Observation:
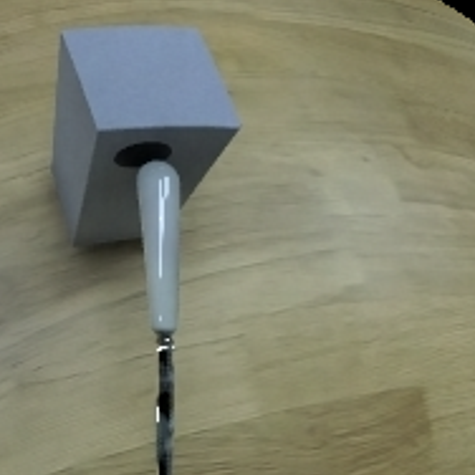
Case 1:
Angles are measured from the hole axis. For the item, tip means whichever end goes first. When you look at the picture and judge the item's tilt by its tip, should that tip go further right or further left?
The tip should go further left.
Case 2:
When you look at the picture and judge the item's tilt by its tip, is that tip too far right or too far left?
The tip is too far right.
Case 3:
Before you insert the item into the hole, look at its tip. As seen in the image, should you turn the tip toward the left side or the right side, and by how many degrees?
The left side, 11 degrees
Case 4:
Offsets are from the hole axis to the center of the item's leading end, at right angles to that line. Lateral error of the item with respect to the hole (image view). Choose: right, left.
Right
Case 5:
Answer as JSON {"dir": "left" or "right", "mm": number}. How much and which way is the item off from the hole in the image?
{"dir": "right", "mm": 3.6}
